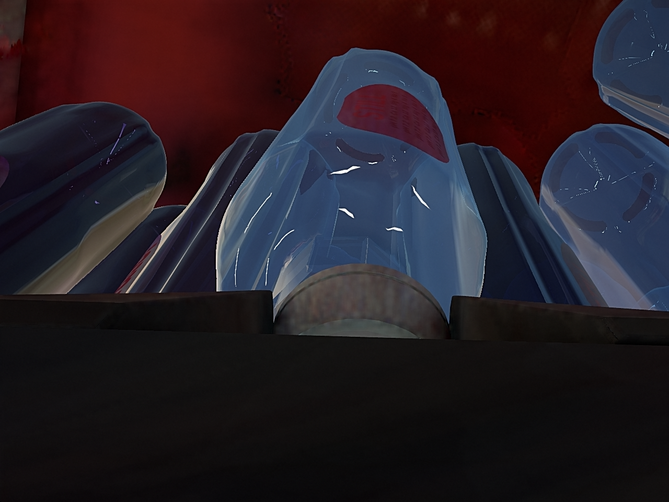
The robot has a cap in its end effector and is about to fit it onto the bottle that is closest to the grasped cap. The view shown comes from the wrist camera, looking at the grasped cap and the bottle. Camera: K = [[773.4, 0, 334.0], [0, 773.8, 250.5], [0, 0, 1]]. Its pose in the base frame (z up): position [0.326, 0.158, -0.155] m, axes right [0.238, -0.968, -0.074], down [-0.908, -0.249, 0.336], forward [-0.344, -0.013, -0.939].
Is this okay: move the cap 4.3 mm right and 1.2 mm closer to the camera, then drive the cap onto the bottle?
Not yet. That move goes the wrong way. Tilt the cap's rear end 3° closer to the camera, pivoting on its leading end. Move the cap 4.3 mm left and 1.2 mm closer to the camera. Then push it straight on.
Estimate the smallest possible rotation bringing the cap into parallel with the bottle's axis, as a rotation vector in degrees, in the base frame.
[-2, 3, 0]
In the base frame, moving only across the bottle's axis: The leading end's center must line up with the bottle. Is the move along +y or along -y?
+y
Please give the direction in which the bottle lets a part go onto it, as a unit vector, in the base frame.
[0.00, 0.00, -1.00]
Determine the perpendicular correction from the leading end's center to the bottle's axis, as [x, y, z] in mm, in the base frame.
[0.6, 4.4, 0.0]
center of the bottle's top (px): [338, 329]
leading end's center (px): [360, 344]
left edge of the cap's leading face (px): [271, 334]
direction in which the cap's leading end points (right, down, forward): [0.05, -0.39, 0.92]
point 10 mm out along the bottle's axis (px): [334, 354]
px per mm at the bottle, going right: 5.5
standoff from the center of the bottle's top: 2.4 mm
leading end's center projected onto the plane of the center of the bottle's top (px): [361, 338]
